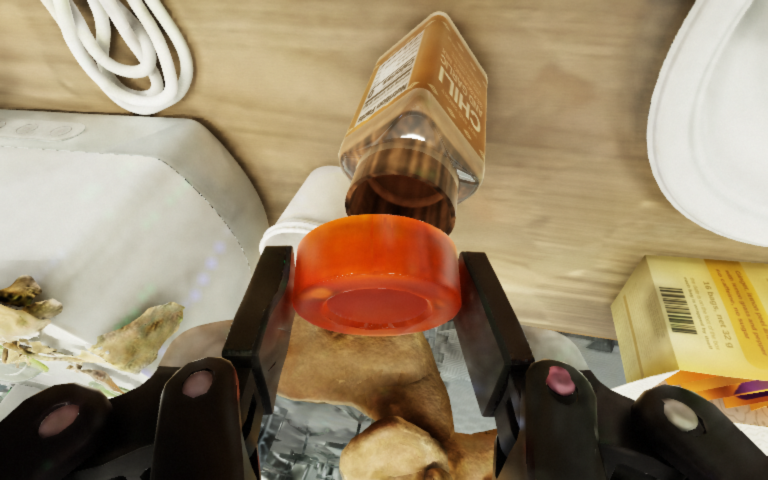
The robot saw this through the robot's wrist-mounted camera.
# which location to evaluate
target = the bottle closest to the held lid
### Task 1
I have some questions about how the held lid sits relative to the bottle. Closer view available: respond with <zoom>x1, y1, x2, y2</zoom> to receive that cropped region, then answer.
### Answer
<zoom>210, 50, 530, 370</zoom>
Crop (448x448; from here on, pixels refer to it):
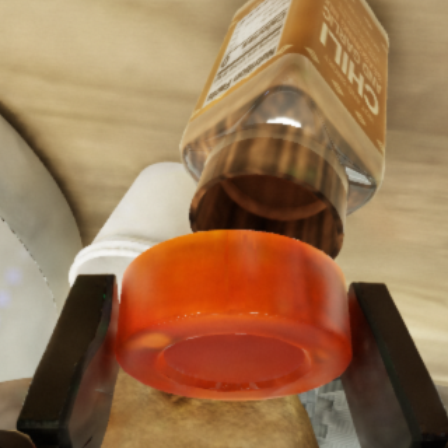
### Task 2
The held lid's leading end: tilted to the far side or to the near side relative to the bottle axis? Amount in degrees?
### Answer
near side, 7 deg
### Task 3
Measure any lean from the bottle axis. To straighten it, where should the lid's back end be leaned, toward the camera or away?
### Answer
It should be leaned toward the camera.
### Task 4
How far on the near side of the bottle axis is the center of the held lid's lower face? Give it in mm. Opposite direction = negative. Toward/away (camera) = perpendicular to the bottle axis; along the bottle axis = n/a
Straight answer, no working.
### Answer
6
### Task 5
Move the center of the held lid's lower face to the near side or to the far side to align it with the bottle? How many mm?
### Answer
far side, 6 mm
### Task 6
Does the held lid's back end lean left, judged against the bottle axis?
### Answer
no
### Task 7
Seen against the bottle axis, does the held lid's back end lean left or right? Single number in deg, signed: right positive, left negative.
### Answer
12
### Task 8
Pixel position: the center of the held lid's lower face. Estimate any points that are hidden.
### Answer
x=234, y=293
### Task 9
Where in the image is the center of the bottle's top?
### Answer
x=264, y=230
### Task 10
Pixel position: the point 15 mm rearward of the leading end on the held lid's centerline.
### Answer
x=234, y=364
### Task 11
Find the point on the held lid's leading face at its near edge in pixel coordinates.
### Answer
x=251, y=228
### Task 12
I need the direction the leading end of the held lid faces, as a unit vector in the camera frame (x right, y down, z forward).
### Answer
[0.00, -0.85, 0.53]
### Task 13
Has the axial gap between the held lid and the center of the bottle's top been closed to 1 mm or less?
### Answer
no
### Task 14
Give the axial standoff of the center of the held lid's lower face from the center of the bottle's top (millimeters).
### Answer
24 mm
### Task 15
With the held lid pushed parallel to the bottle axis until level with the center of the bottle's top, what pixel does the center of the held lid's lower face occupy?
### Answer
x=255, y=210
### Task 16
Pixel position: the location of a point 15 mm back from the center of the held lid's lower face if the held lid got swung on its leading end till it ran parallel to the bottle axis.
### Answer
x=218, y=358
